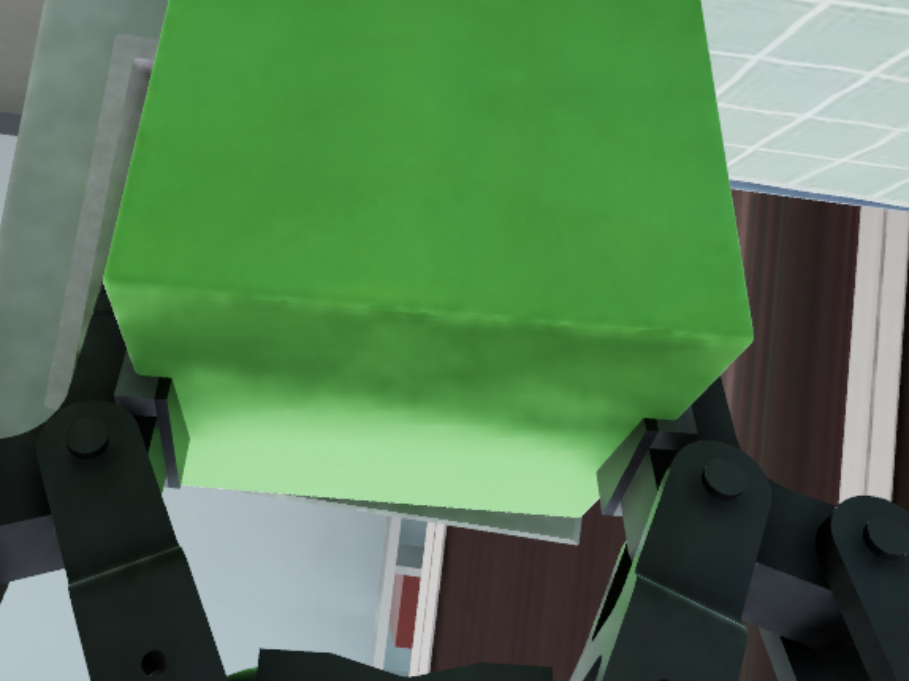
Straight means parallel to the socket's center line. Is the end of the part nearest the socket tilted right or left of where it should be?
left

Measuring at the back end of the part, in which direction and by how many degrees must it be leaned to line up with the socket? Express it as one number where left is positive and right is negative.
+4°

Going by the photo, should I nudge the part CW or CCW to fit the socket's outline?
Nudge it 4° CW.

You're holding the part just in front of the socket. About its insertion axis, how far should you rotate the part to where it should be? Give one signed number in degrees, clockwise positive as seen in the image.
+4°

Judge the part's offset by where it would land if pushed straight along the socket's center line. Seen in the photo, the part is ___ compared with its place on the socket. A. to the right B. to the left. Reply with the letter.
A

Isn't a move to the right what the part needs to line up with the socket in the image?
No

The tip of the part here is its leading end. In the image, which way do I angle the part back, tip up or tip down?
Tip up

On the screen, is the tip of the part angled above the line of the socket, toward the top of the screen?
No

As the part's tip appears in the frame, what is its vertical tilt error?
Tip tilted down

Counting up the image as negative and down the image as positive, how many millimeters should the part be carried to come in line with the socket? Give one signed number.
-17.4 mm
